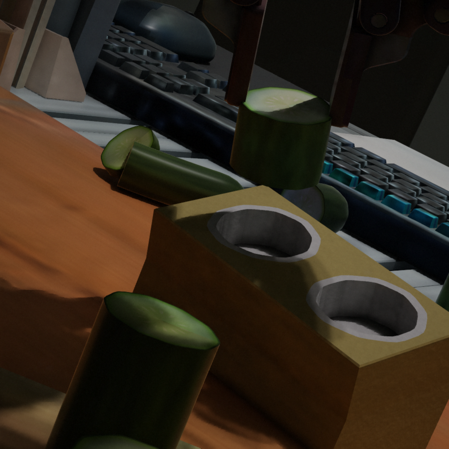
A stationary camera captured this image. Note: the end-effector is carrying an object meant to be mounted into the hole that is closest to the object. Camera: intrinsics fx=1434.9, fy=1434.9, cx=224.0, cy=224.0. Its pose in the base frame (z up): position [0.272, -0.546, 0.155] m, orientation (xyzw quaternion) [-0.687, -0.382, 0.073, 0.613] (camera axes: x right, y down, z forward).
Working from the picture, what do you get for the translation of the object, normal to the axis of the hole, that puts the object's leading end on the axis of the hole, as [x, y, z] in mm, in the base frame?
[2.1, -1.7, -0.5]

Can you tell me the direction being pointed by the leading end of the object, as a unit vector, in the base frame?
[0.02, 0.30, -0.95]

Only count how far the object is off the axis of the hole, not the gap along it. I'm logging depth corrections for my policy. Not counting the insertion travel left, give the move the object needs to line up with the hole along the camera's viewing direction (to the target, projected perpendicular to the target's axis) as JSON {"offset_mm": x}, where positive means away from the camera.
{"offset_mm": -2.7}

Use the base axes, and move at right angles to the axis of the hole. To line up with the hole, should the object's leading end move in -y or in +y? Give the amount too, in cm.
-y, 0.17 cm

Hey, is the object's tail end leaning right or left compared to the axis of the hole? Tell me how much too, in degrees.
Left, 1°

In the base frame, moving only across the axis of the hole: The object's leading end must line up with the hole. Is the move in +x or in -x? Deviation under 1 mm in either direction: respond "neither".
+x

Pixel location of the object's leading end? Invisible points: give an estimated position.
[276, 168]

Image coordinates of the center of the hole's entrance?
[265, 232]

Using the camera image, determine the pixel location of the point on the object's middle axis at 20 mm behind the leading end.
[286, 113]

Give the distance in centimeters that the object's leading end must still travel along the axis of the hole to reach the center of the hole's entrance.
2.27 cm

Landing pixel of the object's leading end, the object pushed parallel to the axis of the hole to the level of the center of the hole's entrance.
[264, 228]

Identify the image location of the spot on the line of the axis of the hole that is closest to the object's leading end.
[277, 172]
